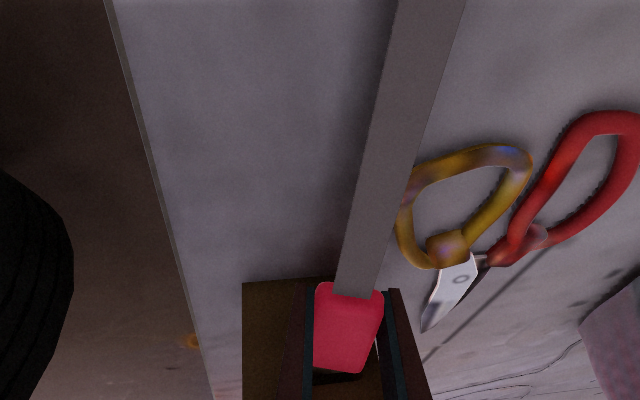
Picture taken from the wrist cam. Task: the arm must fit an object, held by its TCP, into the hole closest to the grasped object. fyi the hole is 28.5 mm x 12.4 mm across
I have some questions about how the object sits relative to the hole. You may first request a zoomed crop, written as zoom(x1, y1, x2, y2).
zoom(230, 200, 430, 400)
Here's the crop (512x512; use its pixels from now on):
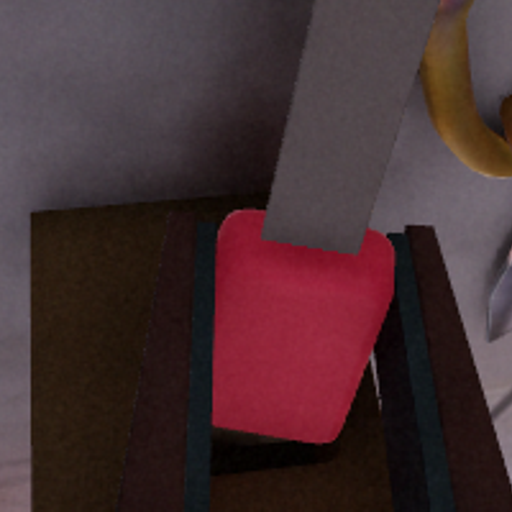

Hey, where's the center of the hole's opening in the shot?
(261,434)

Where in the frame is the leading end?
(266,411)

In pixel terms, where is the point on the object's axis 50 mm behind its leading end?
(302,271)

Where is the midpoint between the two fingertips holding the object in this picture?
(296,275)

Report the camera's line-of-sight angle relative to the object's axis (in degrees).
24°

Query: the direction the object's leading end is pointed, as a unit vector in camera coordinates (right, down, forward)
[-0.08, 0.70, 0.71]

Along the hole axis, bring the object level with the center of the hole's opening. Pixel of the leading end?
(265,413)

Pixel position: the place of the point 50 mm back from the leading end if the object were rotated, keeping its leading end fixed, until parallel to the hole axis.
(294,306)

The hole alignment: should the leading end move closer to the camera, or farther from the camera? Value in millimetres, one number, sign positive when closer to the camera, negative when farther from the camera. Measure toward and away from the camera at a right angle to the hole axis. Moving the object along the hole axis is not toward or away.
4

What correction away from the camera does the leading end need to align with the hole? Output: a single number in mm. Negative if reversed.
-4

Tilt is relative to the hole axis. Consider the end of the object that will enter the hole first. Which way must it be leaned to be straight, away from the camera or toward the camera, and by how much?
Away from the camera, 7°

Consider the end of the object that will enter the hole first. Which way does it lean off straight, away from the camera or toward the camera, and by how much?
Toward the camera, 7°

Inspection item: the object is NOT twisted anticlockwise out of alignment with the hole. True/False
True
